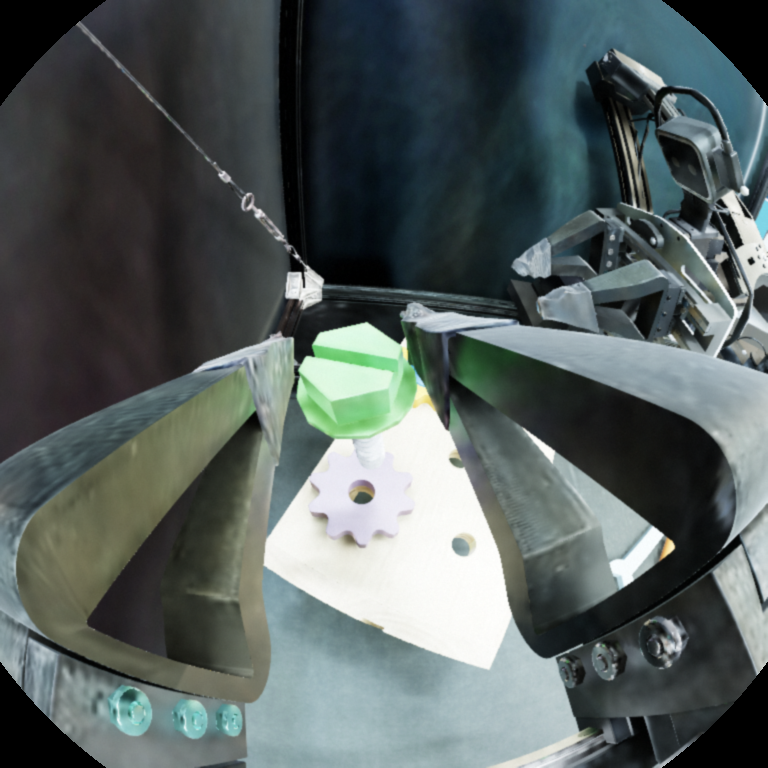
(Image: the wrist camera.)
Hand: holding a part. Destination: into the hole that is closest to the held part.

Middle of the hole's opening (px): (361, 491)
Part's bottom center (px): (371, 457)
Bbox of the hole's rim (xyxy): [348, 479, 375, 504]
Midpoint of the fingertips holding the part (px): (347, 332)
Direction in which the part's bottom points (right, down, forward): [0.06, 0.60, 0.80]
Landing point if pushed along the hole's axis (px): (369, 489)
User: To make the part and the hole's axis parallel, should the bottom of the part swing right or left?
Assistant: Left
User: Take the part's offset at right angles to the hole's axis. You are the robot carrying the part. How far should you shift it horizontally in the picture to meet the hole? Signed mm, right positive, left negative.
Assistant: -3.8 mm
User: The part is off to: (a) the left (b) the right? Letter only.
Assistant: b
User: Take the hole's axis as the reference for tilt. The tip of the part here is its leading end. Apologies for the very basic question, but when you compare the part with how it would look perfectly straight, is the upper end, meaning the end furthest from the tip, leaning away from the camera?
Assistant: No
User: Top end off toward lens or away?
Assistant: toward
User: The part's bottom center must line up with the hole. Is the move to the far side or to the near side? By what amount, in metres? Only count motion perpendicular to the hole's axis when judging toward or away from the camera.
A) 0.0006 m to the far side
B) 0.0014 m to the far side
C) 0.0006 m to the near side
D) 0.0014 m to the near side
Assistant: D
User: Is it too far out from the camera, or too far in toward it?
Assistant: Too far out from the camera, 1.4 mm.
